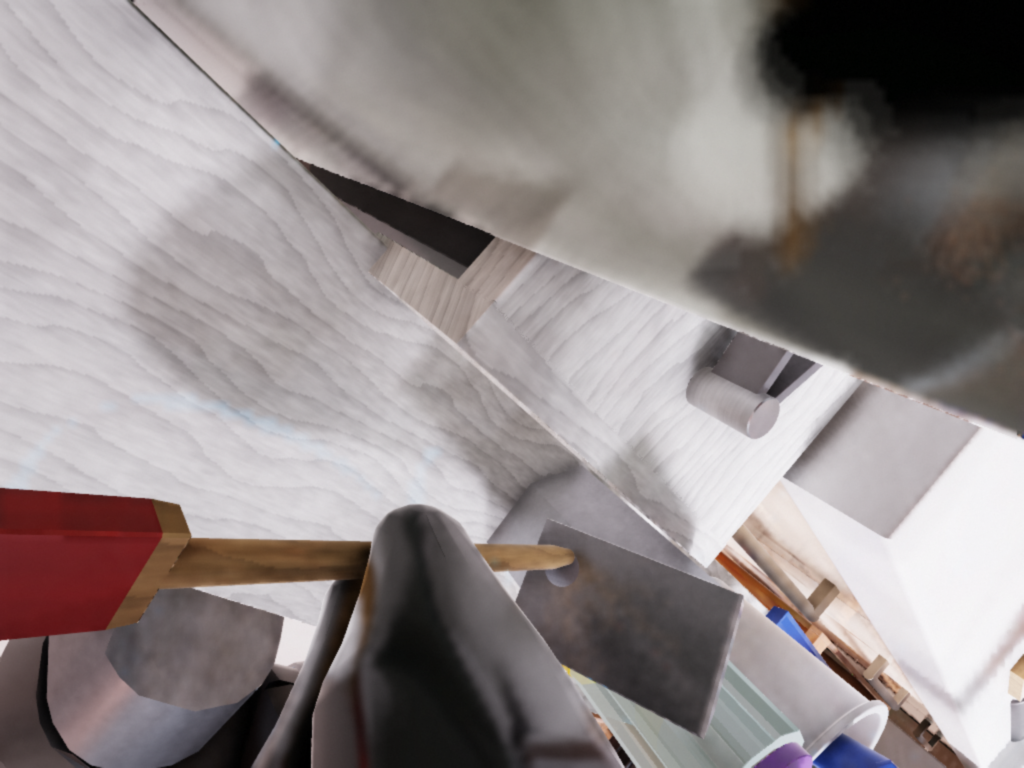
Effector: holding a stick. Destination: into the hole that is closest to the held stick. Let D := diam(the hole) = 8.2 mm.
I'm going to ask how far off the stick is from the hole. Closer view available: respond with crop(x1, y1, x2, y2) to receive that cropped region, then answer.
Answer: crop(480, 480, 620, 620)
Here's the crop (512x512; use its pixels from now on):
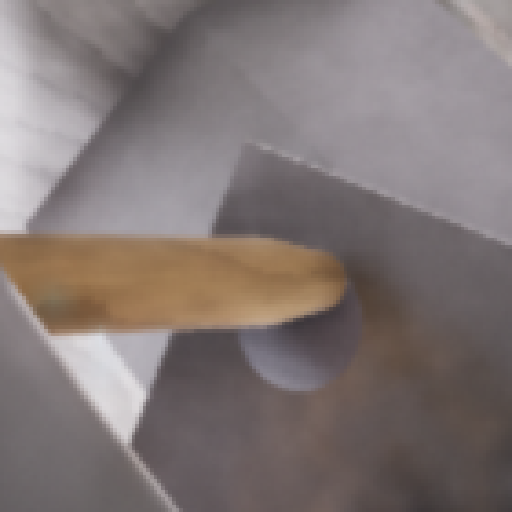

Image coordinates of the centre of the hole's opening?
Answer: x=299, y=321

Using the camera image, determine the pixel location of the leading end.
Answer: x=330, y=280

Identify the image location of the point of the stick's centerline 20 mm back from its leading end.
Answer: x=158, y=282

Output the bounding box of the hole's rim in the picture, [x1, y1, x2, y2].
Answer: [238, 254, 362, 390]

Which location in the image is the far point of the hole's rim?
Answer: x=242, y=296

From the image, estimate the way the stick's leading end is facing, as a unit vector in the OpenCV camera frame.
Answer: [0.55, 0.24, 0.80]

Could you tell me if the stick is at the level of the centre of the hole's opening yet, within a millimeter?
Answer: Yes

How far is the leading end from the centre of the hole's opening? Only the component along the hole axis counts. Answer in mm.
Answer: 0.8 mm

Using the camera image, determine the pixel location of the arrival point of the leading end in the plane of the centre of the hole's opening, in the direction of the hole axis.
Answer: x=334, y=282

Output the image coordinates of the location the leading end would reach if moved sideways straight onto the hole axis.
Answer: x=295, y=320

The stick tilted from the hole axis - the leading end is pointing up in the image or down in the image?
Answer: Up

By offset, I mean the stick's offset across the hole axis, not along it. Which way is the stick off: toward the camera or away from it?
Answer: Toward the camera, 1.2 mm.

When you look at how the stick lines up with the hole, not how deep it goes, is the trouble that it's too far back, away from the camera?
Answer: No

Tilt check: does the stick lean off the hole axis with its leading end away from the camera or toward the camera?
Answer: Toward

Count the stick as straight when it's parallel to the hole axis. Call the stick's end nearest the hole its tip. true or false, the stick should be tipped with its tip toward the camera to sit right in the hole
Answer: false
